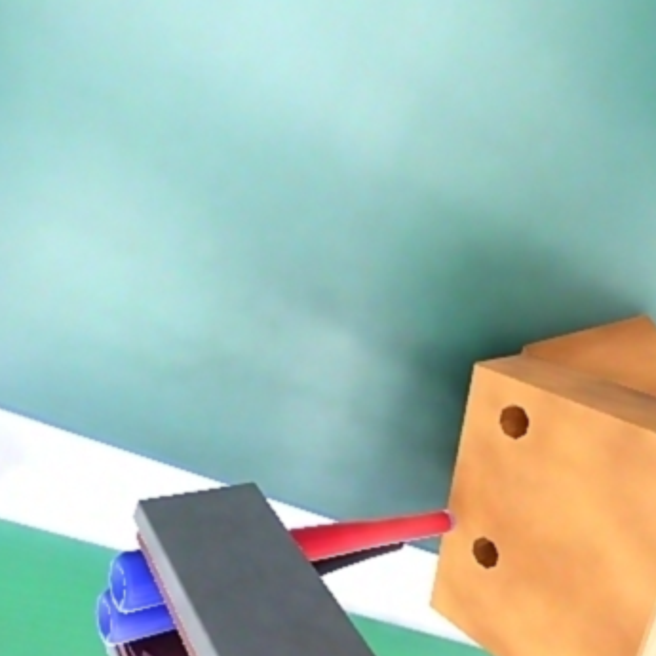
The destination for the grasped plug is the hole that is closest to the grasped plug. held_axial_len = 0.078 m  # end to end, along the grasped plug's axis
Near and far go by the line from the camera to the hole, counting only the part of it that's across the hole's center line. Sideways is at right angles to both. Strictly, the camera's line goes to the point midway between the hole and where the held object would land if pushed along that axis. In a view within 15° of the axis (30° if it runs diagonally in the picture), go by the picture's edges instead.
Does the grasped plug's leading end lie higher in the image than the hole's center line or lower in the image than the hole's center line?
Higher

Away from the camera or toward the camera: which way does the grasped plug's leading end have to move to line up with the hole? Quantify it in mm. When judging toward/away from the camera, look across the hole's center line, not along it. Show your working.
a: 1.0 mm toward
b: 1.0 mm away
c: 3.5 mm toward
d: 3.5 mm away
Leading end at (451, 520), hole at (485, 552)
Gap along the axis ≈ 1.6 mm
Pushed straight in, it lands at (456, 518)
Its miss has a component of 10.8 px away from the camera
Scale that way ≈ 3.05 px/mm
Offset = 10.8 / 3.05 = 3.5 mm
Final answer: c

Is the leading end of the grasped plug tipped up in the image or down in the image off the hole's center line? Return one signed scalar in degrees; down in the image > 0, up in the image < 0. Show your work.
Leading end at (451, 520)
50 mm back along its center line: (272, 560)
If it were straight, that would be at (273, 598)
The difference has a component of 33.4 px up in the image
At about 5.61 px/mm, that's 33.4 / 5.61 = 6.0 mm
Its back end leans asin(6.0 / 50) = 7° that way, so its leading end points down in the image
Final answer: 7

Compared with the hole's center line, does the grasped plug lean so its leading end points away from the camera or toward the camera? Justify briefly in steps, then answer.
Leading end at (451, 520)
50 mm back along its center line: (272, 560)
If it were straight, that would be at (273, 598)
The difference has a component of 9.9 px toward the camera
At about 2.67 px/mm, that's 9.9 / 2.67 = 3.7 mm
Its back end leans asin(3.7 / 50) = 4° that way, so its leading end points away from the camera
Final answer: Away
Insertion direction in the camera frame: [0.74, -0.15, 0.65]
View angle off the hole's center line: 44 degrees
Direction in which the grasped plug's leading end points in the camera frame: [0.75, -0.01, 0.67]
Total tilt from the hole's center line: 8 degrees
